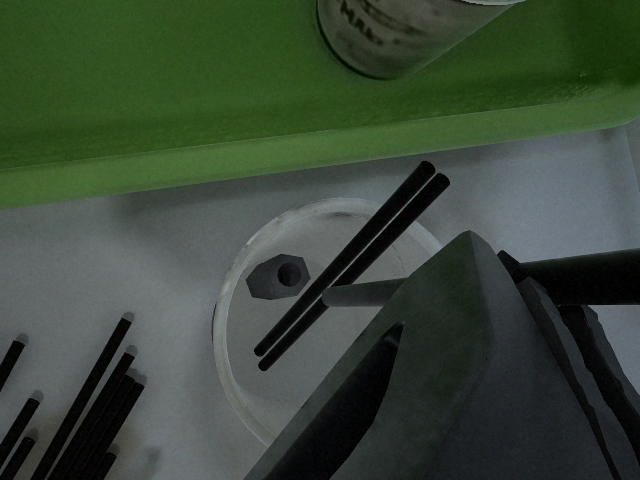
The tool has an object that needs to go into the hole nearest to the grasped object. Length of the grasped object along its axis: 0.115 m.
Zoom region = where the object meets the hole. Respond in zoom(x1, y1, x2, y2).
zoom(200, 190, 410, 400)
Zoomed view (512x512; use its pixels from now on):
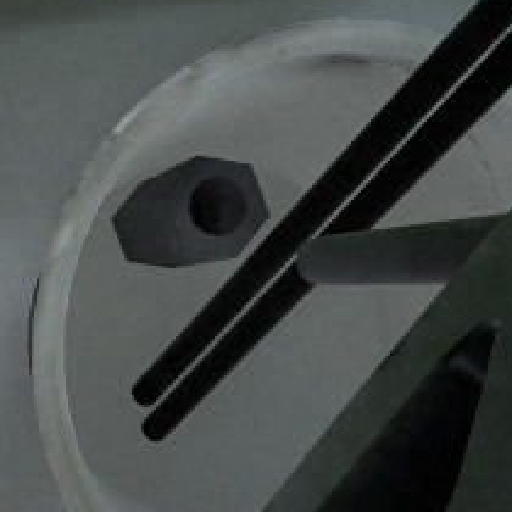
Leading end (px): (319, 261)
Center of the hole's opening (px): (218, 206)
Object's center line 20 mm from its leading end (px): (382, 256)
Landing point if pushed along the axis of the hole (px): (190, 276)
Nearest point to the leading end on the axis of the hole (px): (355, 163)
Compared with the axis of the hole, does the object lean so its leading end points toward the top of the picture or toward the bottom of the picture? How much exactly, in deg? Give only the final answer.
0.9° up
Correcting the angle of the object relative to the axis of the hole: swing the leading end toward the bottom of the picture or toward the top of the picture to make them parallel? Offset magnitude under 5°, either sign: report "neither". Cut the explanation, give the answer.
neither
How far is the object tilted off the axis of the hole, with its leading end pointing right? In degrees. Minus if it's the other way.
1.4
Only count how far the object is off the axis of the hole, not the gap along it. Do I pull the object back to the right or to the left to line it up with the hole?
right
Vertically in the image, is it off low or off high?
Low
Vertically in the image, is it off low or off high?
Low
